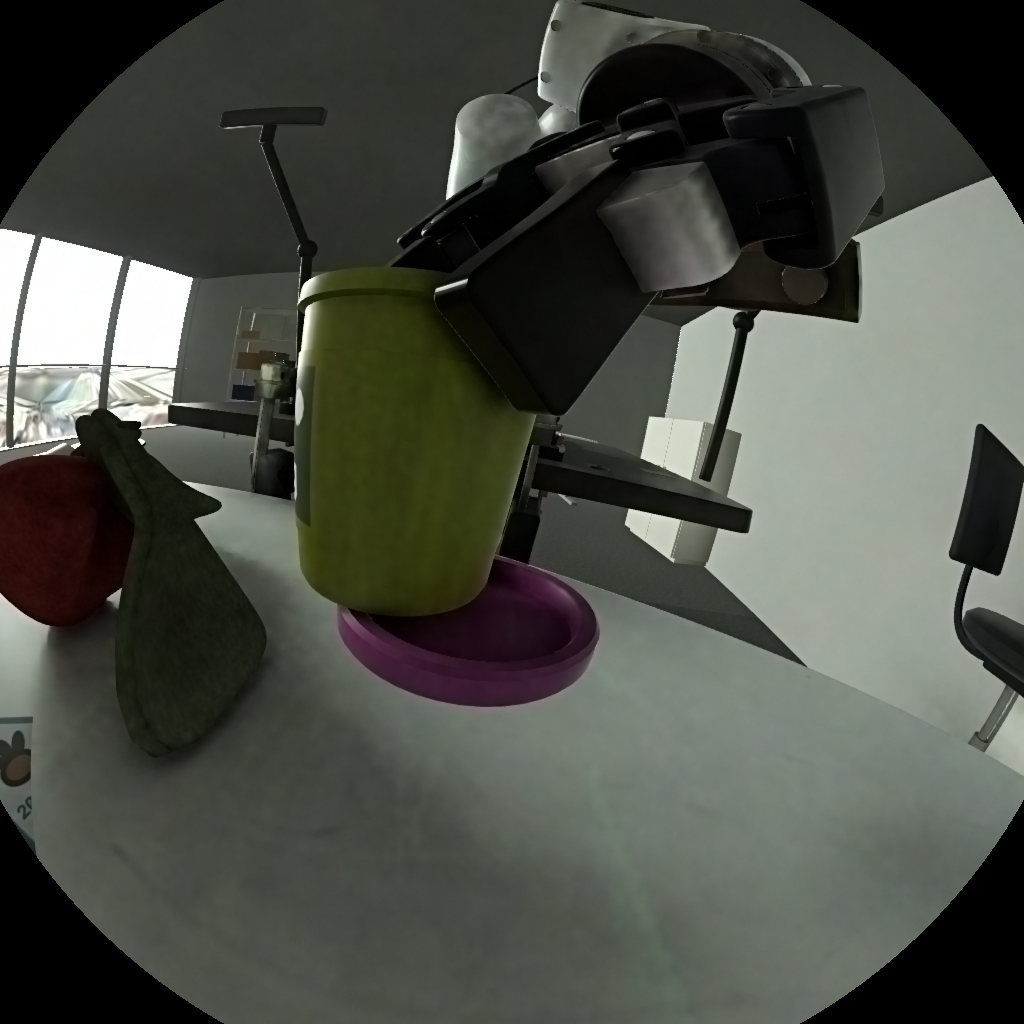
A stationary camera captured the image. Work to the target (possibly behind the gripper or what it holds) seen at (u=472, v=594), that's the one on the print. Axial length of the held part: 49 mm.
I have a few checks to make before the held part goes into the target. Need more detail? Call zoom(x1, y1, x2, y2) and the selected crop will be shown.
zoom(130, 190, 750, 810)
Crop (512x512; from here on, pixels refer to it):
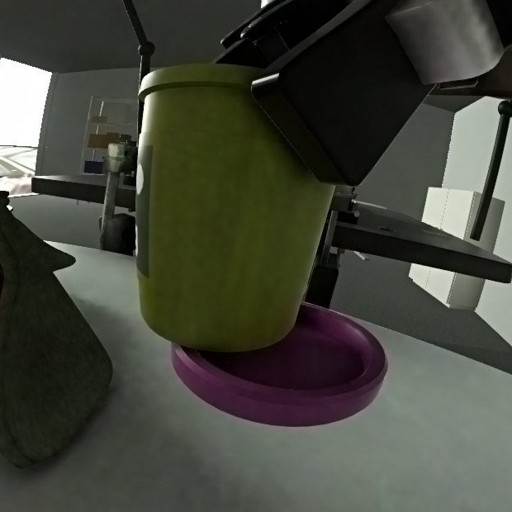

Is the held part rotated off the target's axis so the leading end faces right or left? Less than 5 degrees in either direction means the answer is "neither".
neither

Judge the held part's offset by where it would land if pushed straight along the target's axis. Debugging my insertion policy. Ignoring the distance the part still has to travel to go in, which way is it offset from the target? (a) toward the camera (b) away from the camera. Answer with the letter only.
b

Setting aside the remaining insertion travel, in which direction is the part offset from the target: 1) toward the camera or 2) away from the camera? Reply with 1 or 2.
2
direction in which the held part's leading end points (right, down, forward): [-0.17, 0.96, 0.23]
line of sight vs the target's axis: 64 degrees
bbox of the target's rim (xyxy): [189, 300, 371, 387]
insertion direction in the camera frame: [-0.18, 0.96, 0.23]
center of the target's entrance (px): (282, 333)
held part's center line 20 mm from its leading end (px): (225, 231)
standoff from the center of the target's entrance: 0.6 mm
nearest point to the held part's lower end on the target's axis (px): (283, 331)
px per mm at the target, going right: 4.3
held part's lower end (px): (217, 314)
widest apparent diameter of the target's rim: 184 px
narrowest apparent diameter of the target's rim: 84 px
